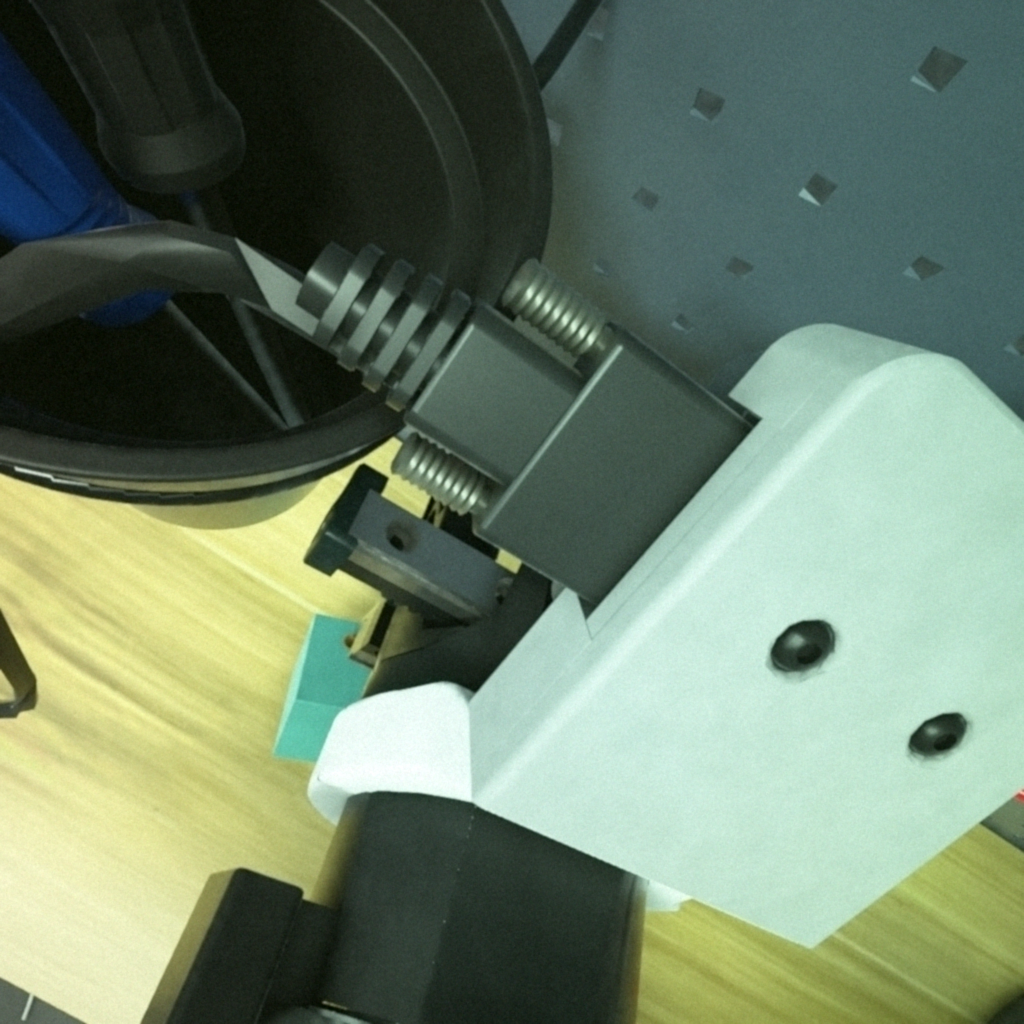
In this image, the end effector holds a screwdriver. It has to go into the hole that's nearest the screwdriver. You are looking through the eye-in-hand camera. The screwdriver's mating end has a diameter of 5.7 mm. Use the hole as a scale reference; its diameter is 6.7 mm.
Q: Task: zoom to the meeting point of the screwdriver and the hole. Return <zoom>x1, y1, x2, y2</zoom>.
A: <zoom>300, 590, 400, 690</zoom>
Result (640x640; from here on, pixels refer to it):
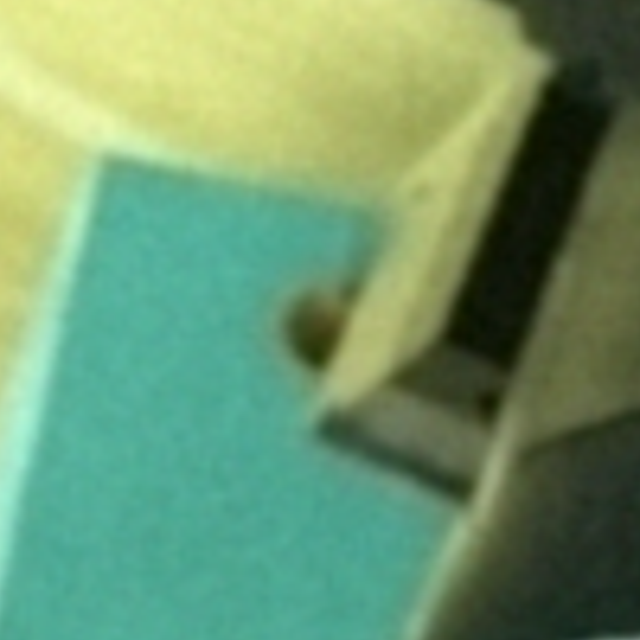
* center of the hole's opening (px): (335, 331)
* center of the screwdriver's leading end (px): (347, 291)
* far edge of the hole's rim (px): (354, 291)
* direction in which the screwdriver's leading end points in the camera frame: [-0.58, 0.51, 0.64]
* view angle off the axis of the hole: 34°
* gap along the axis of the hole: 4.0 mm
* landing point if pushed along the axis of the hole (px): (332, 323)

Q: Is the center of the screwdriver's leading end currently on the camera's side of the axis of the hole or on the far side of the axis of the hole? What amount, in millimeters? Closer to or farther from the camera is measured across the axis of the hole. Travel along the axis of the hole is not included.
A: far side, 0.5 mm

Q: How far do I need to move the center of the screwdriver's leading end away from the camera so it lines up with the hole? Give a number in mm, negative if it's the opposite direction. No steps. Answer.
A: -0.5

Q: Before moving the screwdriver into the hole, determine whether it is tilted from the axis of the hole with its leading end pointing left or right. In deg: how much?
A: Hard to tell from this view: somewhere between 19° left and 11° right. I'd look again from closer, or from another side.

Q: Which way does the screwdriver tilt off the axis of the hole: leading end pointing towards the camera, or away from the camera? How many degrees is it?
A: Unclear from this view: probably between 6° towards and 24° away. A closer look or another angle would help.
